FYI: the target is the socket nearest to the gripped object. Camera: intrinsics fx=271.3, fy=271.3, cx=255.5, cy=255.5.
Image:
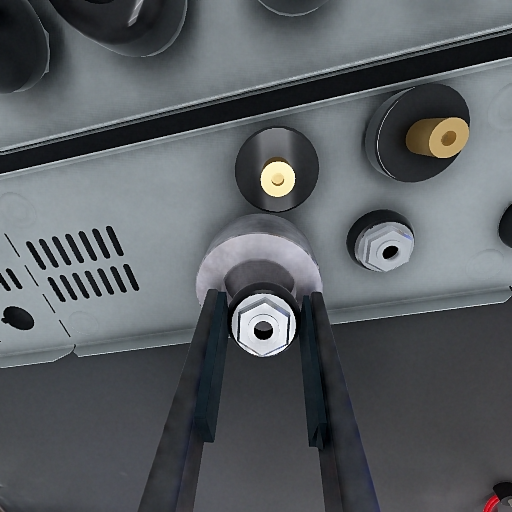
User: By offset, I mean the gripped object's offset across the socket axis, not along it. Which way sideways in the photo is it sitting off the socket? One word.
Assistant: right
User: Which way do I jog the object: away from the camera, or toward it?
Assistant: toward
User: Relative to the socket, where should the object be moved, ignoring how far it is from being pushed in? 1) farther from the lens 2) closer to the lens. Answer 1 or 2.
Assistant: 2
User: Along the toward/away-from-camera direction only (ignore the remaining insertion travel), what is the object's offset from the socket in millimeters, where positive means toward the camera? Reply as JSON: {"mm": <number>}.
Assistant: {"mm": -6.1}
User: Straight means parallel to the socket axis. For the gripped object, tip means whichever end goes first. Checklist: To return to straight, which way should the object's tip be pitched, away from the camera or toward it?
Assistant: The tip should be pitched 20° toward the camera.
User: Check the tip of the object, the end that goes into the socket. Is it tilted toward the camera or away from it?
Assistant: Away from it
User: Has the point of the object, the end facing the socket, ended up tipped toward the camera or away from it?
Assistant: Away from it
